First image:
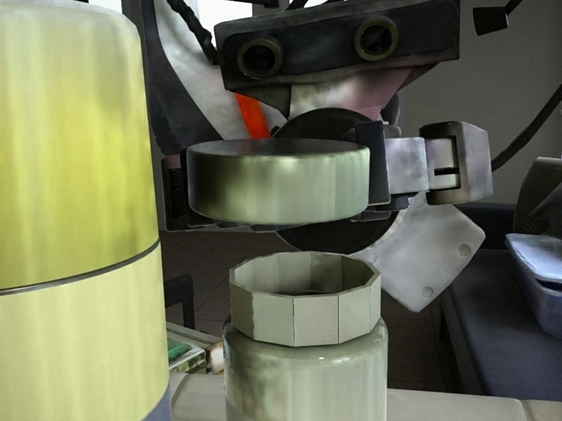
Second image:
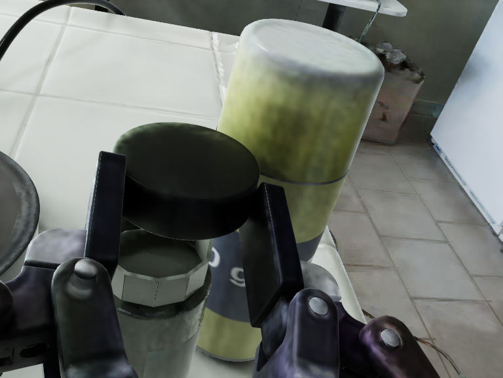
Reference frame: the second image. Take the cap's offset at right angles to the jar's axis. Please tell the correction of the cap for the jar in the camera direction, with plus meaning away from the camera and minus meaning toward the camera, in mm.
-1.6 mm
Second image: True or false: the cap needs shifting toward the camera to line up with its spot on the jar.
True
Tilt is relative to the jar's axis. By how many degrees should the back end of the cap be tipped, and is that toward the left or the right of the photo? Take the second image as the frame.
1.7°, toward the right.
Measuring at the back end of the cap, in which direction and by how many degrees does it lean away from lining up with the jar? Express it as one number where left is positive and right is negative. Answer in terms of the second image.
+1.7°
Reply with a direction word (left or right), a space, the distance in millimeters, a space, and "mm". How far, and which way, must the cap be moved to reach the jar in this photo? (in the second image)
left 5.5 mm
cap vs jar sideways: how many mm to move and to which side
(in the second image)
5.5 mm, left
